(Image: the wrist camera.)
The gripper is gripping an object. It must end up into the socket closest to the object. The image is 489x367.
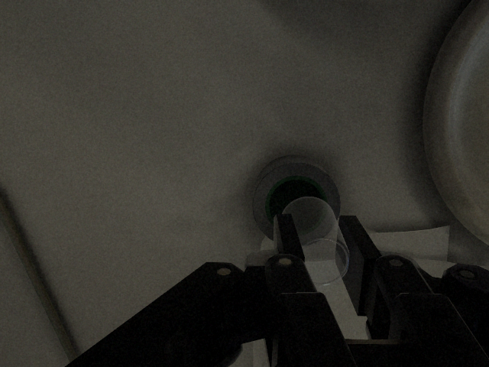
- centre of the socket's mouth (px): (296, 206)
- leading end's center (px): (307, 222)
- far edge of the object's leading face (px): (314, 245)
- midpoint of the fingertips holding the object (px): (312, 235)
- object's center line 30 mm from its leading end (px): (319, 256)
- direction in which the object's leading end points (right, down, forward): [-0.02, -0.34, 0.94]
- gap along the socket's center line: 14.4 mm
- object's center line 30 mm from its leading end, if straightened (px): (315, 247)
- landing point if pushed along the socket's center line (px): (304, 212)
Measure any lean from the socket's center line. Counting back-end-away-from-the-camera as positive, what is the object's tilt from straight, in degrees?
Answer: 8 degrees
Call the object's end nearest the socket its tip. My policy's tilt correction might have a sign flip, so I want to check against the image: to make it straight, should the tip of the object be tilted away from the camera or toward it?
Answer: The tip should be tilted away from the camera.
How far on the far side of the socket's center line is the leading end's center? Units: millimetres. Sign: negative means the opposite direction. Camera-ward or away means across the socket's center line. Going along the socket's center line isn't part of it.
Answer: 4.1
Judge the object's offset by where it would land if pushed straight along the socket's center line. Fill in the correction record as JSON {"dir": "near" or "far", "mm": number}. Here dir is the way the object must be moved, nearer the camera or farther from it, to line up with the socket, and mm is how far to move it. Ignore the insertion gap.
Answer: {"dir": "near", "mm": 4.1}
